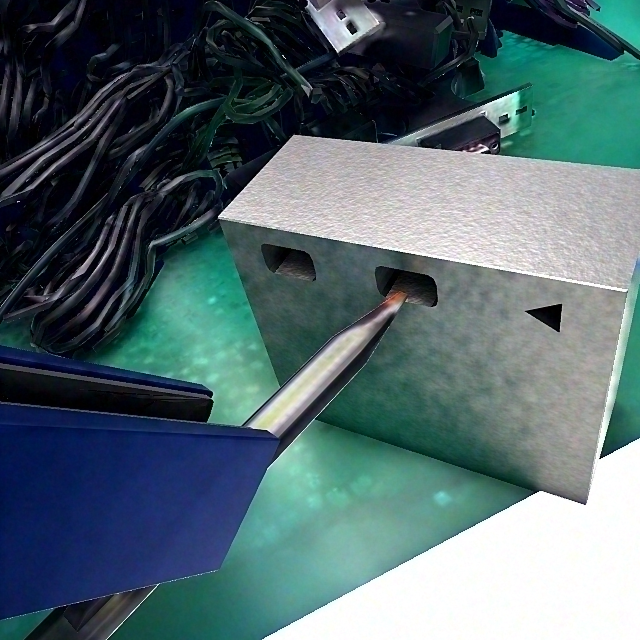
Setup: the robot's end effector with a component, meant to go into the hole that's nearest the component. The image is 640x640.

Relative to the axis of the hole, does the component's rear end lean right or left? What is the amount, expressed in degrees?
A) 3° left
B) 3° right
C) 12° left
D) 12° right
C
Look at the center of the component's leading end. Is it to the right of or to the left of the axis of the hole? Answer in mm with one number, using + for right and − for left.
+1
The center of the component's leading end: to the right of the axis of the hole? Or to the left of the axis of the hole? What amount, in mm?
1 mm right
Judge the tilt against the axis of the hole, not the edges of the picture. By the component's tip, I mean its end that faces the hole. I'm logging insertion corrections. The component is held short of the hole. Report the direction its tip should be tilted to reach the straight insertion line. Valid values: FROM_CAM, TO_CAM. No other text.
FROM_CAM
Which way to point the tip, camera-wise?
Away from the camera.
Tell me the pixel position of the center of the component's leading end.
(404, 293)
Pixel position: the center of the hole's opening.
(405, 286)
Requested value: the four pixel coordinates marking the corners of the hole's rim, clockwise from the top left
(373, 264), (435, 276), (438, 308), (378, 295)
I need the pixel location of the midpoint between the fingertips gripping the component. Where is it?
(206, 473)
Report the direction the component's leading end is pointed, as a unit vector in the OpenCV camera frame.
[0.65, -0.63, 0.43]
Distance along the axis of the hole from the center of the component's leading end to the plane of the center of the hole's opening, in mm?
2 mm
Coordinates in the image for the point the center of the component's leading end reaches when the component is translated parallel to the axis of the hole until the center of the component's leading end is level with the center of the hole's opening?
(407, 287)
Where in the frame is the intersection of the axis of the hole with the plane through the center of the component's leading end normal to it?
(402, 293)
